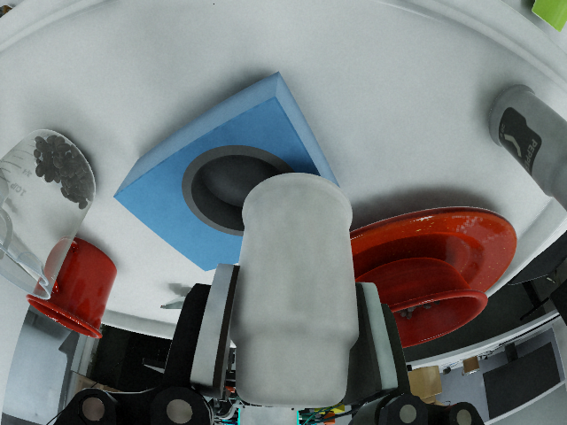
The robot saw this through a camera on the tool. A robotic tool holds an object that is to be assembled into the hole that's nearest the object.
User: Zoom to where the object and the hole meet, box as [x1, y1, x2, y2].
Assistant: [130, 75, 480, 425]
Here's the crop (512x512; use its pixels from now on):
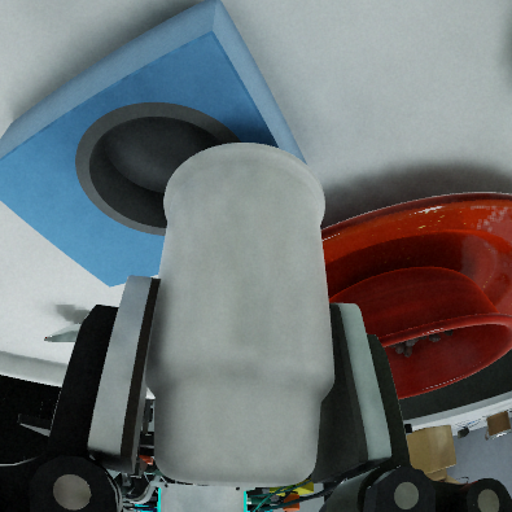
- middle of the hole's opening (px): (162, 180)
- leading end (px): (244, 206)
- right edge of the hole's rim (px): (238, 186)
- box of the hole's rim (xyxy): [89, 116, 239, 228]
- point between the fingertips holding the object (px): (240, 310)
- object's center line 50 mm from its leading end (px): (238, 381)
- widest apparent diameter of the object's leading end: 159 px
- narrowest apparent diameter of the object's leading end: 114 px
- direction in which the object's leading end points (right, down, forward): [0.06, -0.69, 0.72]
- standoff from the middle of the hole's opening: 1.04 cm
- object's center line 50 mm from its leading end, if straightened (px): (247, 385)
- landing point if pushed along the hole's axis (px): (243, 180)
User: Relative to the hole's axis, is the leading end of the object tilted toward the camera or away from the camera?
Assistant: away
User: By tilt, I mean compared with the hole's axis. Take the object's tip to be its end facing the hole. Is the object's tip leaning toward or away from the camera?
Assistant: It's leaning away from the camera.
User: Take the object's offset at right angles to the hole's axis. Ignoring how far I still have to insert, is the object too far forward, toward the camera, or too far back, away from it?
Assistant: It's too far forward.
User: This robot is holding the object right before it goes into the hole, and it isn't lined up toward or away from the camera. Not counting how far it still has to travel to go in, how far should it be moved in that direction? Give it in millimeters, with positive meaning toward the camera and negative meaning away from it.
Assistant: -2.6 mm
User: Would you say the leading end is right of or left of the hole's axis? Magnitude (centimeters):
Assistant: right, 2.44 cm
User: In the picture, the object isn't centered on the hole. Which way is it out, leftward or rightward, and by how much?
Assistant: Rightward, 24.4 mm
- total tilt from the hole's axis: 3.6 deg
